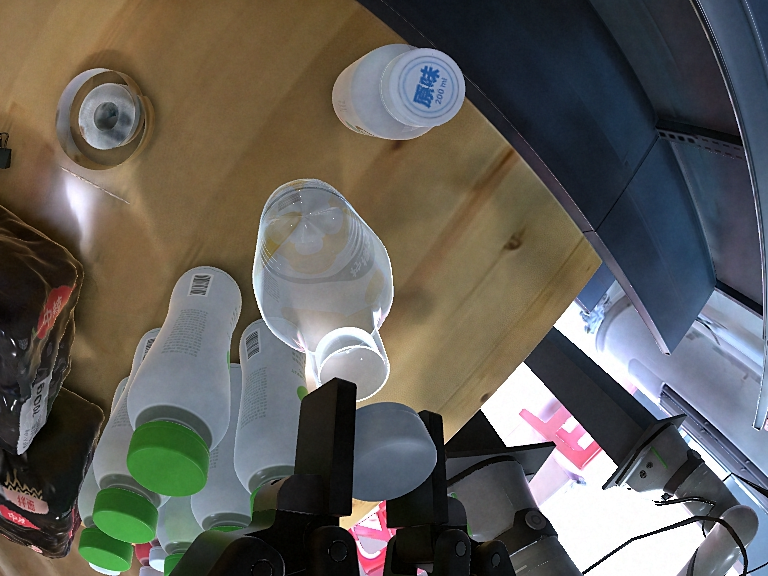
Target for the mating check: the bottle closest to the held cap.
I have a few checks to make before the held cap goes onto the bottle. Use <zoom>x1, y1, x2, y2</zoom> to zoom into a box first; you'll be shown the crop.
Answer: <zoom>300, 300, 490, 490</zoom>
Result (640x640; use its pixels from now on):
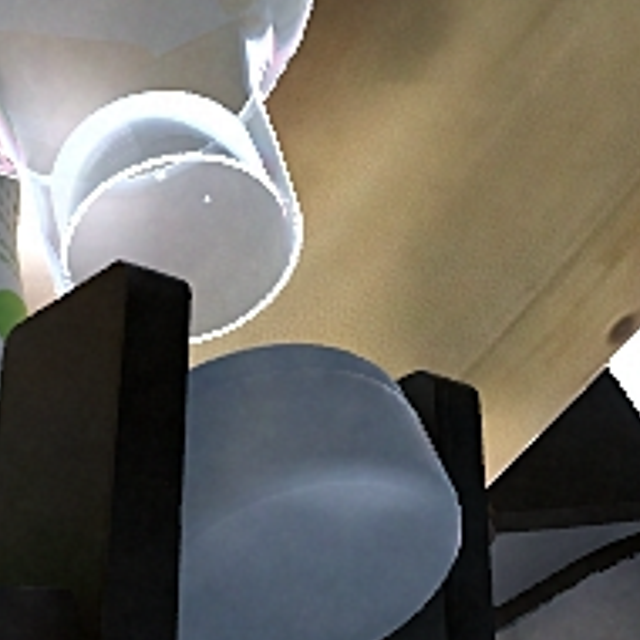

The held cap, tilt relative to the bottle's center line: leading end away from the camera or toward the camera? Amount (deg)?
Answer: away, 2°

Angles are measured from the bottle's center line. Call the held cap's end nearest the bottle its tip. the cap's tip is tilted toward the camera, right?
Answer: no

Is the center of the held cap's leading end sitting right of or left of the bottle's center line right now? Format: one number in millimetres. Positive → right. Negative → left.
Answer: 0.3

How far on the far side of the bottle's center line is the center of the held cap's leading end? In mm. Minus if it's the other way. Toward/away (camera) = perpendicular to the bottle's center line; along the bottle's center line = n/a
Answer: 13.1

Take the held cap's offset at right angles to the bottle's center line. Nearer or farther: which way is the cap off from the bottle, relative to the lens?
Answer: Farther

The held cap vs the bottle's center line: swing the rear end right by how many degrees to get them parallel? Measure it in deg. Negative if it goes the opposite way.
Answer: -2
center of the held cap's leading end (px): (255, 464)
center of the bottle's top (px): (178, 252)
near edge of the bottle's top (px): (145, 151)
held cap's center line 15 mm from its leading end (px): (305, 586)
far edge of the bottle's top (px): (208, 340)
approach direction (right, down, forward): [-0.27, -0.43, 0.86]
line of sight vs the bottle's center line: 40°
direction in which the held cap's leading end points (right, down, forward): [-0.29, -0.39, 0.87]
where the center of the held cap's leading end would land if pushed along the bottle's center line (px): (212, 344)
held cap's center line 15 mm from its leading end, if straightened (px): (301, 590)
